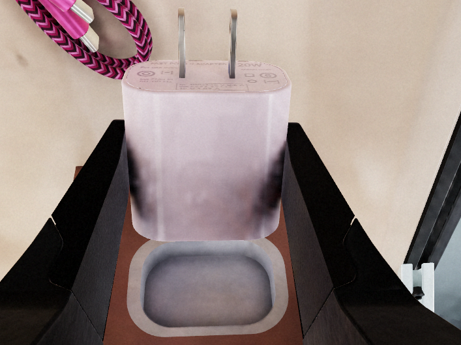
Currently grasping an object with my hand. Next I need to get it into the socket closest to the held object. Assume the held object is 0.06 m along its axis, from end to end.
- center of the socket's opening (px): (207, 281)
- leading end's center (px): (206, 214)
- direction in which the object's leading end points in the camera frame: [-0.03, 0.88, 0.48]
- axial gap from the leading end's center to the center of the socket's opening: 39.8 mm
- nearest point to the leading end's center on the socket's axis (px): (207, 220)
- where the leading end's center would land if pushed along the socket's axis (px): (206, 275)

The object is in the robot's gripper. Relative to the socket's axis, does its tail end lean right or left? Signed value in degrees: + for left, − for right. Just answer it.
-1

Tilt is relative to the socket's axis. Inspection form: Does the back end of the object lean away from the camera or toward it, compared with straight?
The back end leans 23° away from the camera.

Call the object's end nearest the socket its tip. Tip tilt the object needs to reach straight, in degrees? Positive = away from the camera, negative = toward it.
+23°

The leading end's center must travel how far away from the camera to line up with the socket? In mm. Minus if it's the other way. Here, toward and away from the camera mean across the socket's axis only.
-2.1
